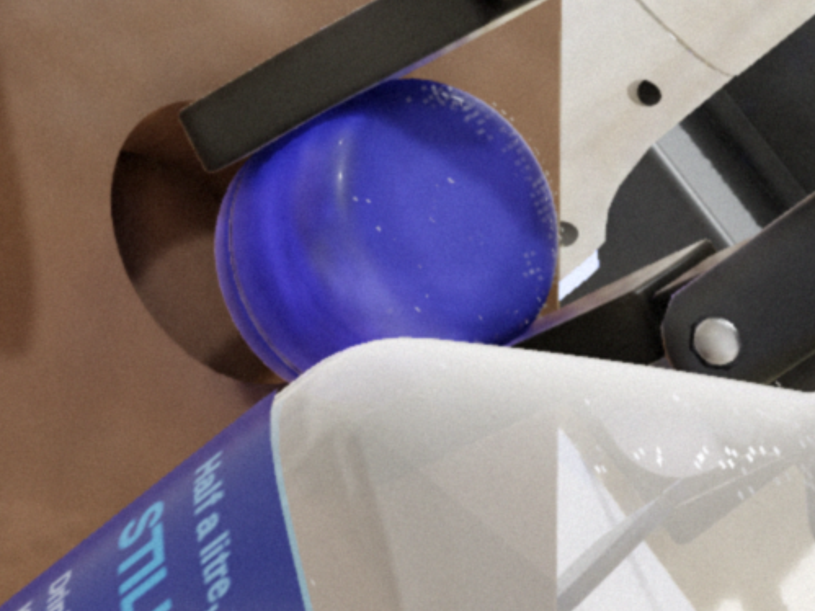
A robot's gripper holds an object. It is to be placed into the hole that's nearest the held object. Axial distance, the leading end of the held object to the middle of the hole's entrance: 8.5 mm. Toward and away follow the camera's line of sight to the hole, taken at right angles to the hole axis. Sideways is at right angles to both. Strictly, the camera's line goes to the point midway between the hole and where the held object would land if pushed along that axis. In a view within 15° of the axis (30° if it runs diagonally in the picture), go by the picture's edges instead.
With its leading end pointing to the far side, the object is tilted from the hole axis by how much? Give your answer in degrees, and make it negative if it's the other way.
10
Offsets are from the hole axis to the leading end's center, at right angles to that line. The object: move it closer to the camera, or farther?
Closer
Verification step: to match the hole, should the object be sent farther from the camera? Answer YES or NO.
NO
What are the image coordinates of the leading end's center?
x=328, y=271
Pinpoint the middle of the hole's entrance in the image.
x=234, y=242
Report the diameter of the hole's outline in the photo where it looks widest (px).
307
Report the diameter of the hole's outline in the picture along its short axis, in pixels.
213
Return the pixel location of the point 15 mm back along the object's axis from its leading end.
x=408, y=231
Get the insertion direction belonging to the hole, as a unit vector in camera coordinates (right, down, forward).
[-0.64, 0.34, 0.69]
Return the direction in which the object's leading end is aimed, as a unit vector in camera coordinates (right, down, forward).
[-0.53, 0.26, 0.81]
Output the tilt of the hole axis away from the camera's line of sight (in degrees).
45
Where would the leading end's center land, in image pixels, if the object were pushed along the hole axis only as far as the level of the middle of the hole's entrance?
x=277, y=299
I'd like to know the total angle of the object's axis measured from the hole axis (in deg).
10
